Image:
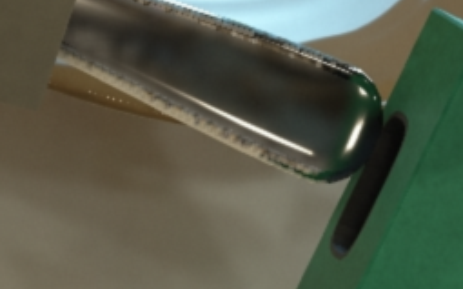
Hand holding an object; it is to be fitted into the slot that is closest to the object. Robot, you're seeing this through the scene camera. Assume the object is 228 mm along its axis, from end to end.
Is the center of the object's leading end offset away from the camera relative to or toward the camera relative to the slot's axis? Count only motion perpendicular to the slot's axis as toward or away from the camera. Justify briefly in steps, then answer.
Leading end at (373, 141), slot at (369, 185)
Gap along the axis ≈ 0.9 mm
Pushed straight in, it lands at (378, 143)
Its miss has a component of 7.8 px away from the camera
Scale that way ≈ 2.54 px/mm
Offset = 7.8 / 2.54 = 3.1 mm
Final answer: Away
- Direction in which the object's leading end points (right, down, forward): [0.86, 0.39, 0.33]
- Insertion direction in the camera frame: [0.86, 0.39, 0.34]
